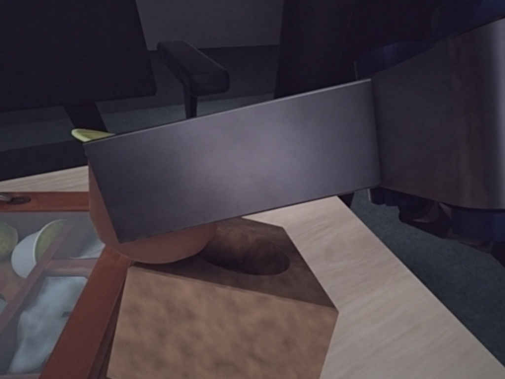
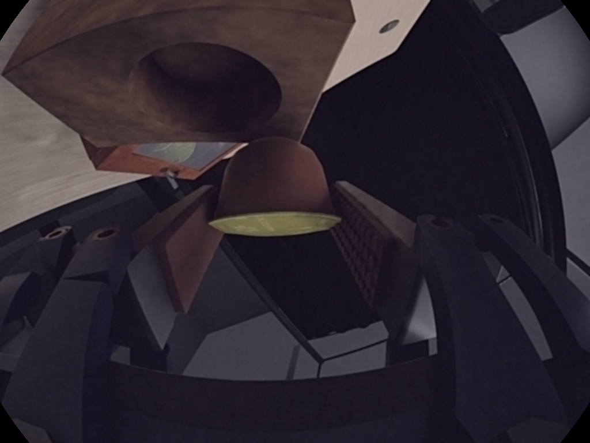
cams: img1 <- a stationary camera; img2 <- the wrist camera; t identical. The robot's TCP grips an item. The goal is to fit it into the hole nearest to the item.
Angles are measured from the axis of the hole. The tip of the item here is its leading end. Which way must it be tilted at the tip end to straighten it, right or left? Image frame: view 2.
right
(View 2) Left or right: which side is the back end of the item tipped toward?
Right
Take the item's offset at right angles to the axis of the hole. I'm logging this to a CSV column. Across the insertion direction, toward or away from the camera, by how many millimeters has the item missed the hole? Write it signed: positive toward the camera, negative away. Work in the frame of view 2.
-29.8
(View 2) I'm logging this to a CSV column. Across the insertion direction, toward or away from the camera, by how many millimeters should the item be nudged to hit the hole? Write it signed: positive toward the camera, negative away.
29.8
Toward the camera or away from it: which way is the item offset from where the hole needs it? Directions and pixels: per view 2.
Away
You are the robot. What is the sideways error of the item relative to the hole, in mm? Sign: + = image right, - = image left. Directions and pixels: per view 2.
+27.4 mm
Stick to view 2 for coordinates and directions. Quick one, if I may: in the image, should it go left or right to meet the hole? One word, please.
left
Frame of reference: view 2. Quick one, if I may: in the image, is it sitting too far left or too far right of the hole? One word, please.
right
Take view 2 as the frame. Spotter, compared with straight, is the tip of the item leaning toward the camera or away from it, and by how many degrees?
Away from the camera, 4°
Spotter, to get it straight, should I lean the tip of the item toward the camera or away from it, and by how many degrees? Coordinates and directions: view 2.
Toward the camera, 4°
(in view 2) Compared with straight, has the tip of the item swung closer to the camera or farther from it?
farther
